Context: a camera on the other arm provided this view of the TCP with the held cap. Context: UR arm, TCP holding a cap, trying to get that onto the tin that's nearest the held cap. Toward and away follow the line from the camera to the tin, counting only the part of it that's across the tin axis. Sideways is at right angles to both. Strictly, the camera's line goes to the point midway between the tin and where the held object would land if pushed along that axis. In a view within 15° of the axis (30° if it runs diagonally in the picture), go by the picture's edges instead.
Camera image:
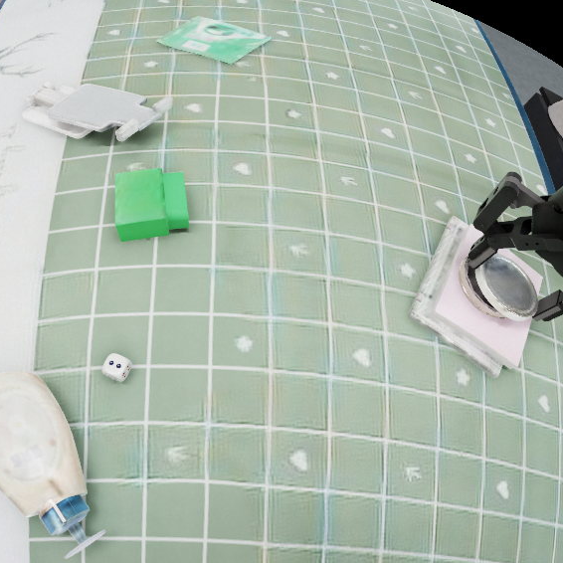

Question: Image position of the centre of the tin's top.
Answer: (494, 282)

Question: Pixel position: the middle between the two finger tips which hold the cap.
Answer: (505, 286)

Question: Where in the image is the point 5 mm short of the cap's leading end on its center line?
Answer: (508, 285)

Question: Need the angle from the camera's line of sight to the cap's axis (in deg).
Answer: 51

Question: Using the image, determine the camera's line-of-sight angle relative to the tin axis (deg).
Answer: 45

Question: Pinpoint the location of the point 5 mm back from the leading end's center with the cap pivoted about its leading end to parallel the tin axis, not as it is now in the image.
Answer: (508, 286)

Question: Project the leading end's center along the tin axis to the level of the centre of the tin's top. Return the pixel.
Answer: (502, 289)

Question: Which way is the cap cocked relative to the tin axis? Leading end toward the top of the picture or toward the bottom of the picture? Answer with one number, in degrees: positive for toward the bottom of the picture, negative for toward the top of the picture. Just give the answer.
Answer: +2

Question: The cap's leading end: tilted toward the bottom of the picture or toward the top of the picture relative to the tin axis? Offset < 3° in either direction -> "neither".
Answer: neither

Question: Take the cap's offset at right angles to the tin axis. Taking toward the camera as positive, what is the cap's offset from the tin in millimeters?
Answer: -3.6 mm

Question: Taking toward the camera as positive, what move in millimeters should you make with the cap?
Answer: 3.6 mm

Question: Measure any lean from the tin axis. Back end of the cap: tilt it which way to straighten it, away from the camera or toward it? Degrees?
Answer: Toward the camera, 6°

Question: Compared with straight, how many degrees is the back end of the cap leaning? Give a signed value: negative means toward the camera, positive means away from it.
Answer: +6°
